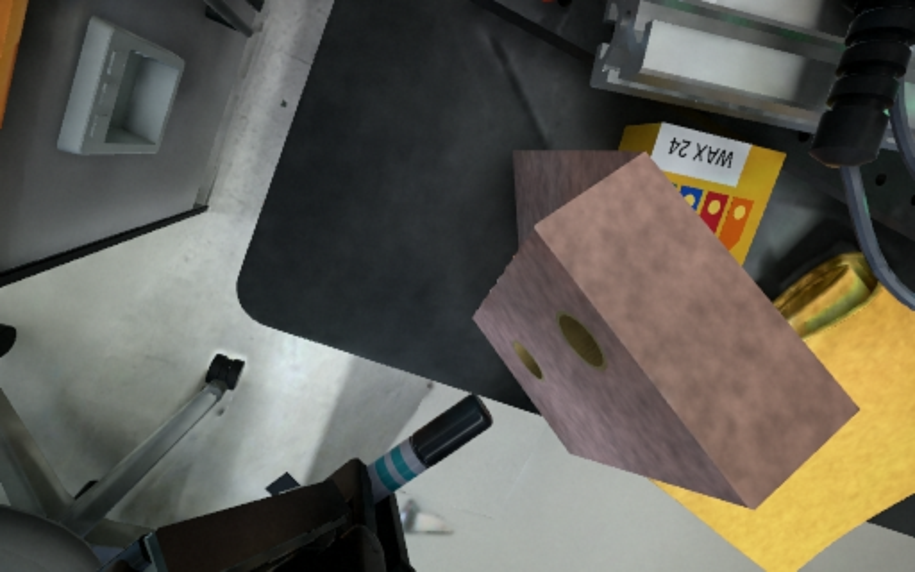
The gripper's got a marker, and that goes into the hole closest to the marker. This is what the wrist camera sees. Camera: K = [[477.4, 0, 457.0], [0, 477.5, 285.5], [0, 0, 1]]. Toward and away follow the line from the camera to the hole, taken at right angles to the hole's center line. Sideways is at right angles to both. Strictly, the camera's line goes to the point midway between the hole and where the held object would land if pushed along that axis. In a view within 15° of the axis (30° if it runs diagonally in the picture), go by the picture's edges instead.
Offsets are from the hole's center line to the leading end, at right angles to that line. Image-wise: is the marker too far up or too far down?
Too far down
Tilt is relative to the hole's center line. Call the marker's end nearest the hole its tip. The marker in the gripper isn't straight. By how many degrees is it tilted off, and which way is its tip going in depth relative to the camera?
16°, tip toward the camera
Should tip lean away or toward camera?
away
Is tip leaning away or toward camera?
toward
